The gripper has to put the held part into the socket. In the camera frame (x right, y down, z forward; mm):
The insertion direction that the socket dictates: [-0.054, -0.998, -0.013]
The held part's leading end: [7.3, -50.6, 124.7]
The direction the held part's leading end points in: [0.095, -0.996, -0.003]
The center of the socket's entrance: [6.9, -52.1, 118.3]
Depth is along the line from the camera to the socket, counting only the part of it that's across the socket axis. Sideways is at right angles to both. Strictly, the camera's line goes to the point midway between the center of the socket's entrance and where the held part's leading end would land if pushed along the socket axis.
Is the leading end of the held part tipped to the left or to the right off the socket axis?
right
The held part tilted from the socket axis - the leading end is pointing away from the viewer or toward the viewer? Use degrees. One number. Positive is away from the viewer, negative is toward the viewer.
1
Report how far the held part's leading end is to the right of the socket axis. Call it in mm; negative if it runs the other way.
-0.2
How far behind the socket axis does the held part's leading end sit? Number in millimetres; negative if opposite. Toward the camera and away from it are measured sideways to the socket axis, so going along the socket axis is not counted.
6.4
